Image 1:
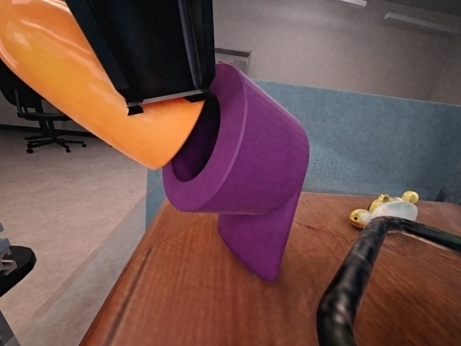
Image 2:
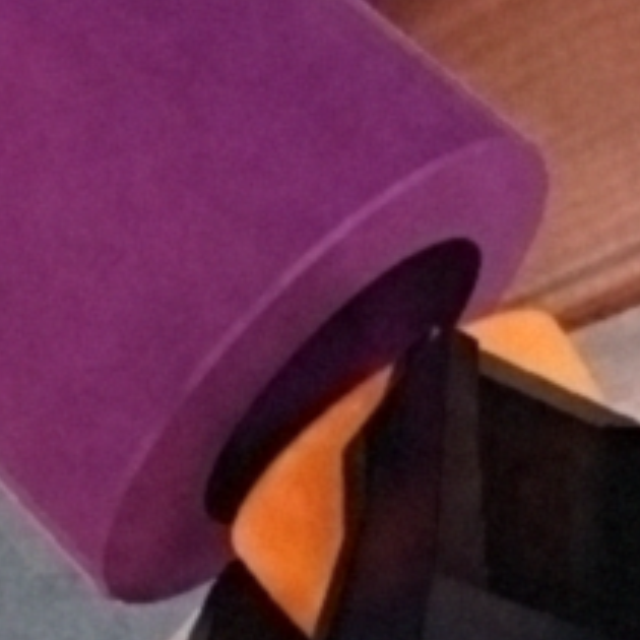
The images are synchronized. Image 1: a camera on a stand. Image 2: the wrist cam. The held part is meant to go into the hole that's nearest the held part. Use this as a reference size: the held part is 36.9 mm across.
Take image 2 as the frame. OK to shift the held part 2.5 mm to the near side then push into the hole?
Not yet. That move goes the wrong way. Swing the held part's back end 10° toward the top of the picture and 5° to the far side, pivoting on its leading end. Shift the held part 2.5 mm to the far side. Then push it straight in.

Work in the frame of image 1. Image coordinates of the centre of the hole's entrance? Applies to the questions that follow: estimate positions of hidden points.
(191, 136)

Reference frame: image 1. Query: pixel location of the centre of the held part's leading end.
(179, 126)

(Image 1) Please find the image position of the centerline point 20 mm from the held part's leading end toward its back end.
(120, 90)

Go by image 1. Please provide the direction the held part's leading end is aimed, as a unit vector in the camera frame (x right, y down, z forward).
[0.70, 0.38, 0.61]

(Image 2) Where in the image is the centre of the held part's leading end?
(393, 424)

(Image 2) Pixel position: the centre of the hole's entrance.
(353, 384)

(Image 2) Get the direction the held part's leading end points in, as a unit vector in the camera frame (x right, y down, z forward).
[-0.59, -0.75, 0.30]

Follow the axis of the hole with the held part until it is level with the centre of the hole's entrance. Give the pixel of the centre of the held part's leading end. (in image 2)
(346, 380)

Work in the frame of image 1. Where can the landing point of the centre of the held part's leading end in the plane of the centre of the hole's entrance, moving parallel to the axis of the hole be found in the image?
(194, 132)

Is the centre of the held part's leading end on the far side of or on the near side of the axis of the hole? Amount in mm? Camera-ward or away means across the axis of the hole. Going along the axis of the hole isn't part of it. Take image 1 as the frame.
1.5 mm to the near side

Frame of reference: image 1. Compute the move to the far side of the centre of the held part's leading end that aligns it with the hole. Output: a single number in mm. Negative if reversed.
+1.5
